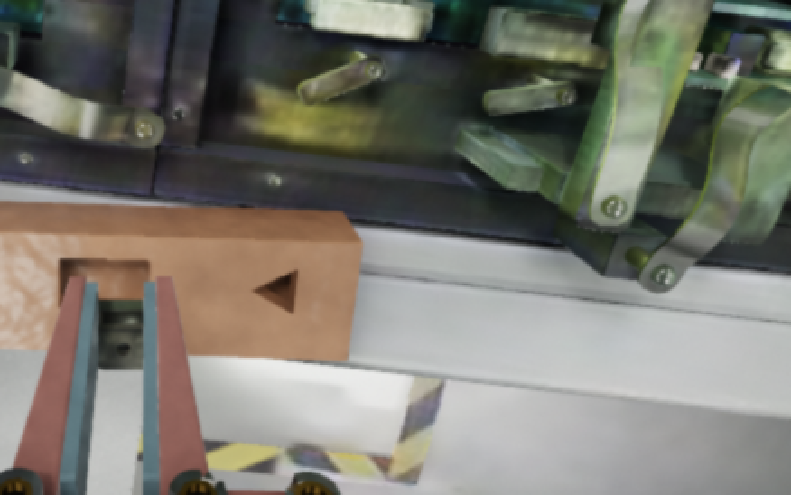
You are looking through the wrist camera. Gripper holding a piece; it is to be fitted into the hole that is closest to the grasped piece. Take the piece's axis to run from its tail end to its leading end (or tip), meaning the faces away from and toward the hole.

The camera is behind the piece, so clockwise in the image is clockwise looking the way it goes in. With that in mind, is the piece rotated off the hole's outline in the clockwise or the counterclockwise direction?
It's rotated off in the counterclockwise direction.

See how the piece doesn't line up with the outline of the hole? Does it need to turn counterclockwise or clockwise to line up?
clockwise

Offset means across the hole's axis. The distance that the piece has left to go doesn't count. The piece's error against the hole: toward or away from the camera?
Toward

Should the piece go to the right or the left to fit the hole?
It should go to the left.

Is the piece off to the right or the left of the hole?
It's off to the right.
